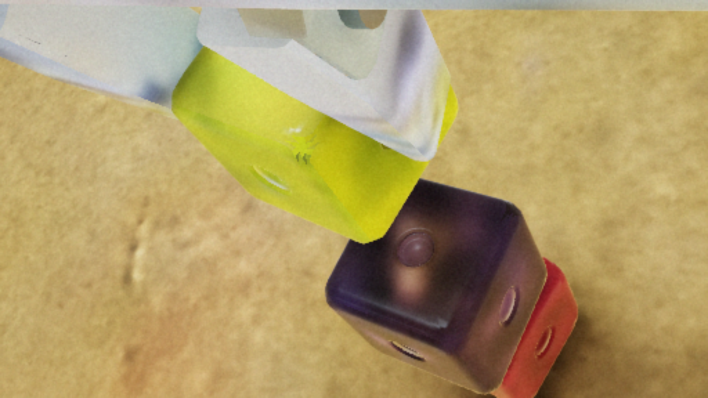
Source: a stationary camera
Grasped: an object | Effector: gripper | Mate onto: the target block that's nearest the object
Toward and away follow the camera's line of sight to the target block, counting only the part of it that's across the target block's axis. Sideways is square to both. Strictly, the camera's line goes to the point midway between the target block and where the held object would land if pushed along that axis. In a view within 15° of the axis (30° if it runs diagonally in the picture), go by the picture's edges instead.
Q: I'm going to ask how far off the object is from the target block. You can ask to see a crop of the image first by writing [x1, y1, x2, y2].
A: [250, 18, 630, 398]
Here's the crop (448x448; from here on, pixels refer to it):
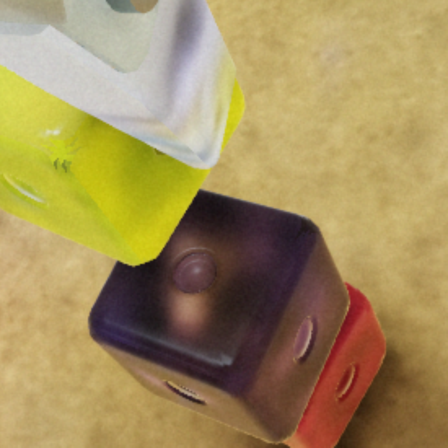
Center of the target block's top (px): x=194, y=272
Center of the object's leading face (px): x=123, y=161
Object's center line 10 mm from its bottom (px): x=101, y=129
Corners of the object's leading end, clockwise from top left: x=100, y=65, x=253, y=108, x=151, y=276, x=0, y=211
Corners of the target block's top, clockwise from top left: x=158, y=175, x=315, y=216, x=236, y=386, x=78, y=325
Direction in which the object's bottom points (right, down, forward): [0.37, 0.50, 0.78]
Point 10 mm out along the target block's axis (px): x=175, y=246
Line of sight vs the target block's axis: 33 degrees
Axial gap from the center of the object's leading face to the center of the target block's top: 20.3 mm
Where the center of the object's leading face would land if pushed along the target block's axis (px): x=163, y=218
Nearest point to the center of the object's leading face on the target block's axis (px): x=154, y=217

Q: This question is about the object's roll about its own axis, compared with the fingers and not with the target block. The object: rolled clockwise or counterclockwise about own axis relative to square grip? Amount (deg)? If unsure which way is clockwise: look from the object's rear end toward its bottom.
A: 12 degrees clockwise

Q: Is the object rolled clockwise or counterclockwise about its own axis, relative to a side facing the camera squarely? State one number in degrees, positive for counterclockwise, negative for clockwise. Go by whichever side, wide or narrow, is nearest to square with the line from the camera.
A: 29

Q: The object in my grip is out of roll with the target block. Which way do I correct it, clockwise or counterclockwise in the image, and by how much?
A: Counterclockwise, by 4°.

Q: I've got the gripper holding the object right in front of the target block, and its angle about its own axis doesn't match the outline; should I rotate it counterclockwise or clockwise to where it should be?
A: Rotate it 4° counterclockwise.

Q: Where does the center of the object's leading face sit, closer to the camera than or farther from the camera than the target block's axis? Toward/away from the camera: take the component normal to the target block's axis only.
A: Farther

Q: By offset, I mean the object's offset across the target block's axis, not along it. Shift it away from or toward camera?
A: Toward
